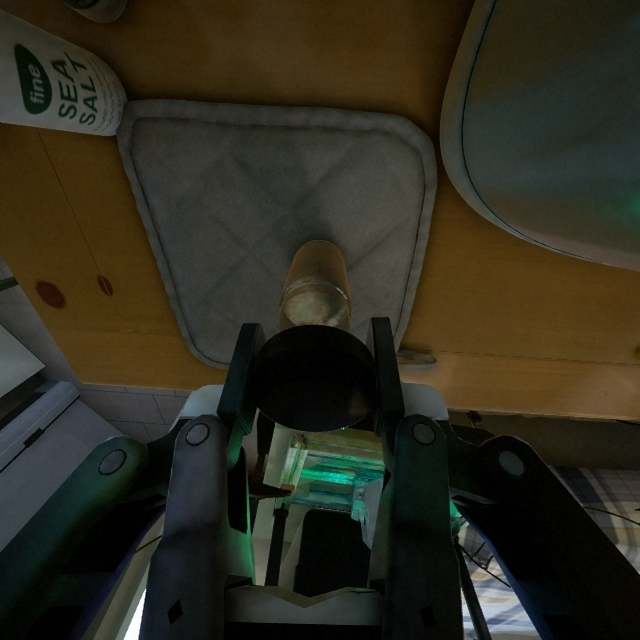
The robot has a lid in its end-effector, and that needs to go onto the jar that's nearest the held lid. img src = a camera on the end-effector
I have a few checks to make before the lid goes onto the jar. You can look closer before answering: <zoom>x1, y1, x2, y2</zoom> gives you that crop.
<zoom>180, 250, 410, 480</zoom>
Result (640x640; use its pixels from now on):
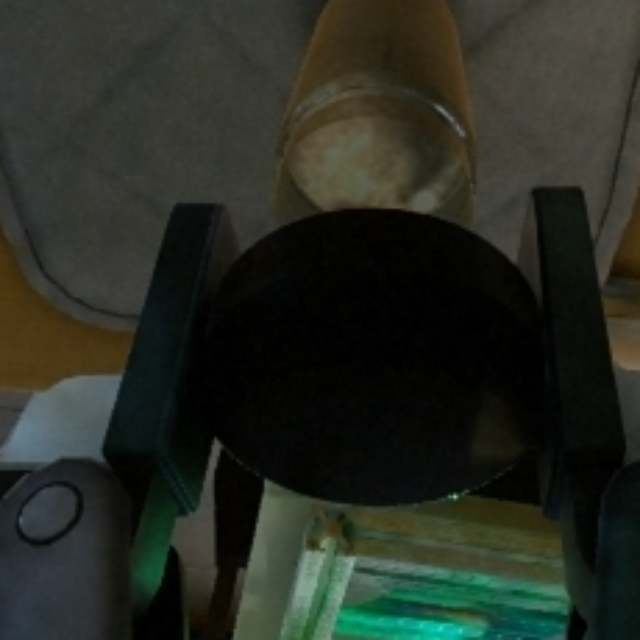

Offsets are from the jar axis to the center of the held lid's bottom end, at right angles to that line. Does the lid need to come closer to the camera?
No.

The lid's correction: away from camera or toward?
Away from the camera.

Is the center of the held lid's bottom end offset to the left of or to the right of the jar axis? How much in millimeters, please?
2 mm right

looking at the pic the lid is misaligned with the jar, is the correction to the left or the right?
to the left

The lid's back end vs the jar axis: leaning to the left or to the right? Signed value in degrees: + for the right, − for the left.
1.1

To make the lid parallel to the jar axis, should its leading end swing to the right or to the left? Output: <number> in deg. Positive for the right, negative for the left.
1.1
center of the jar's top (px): (372, 208)
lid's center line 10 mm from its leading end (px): (373, 400)
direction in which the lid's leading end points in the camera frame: [0.02, -0.56, 0.83]
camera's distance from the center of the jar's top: 12.4 cm
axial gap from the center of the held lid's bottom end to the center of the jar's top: 35 mm
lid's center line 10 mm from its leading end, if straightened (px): (371, 397)
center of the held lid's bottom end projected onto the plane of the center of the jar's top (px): (386, 198)
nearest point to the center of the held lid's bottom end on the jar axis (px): (358, 350)
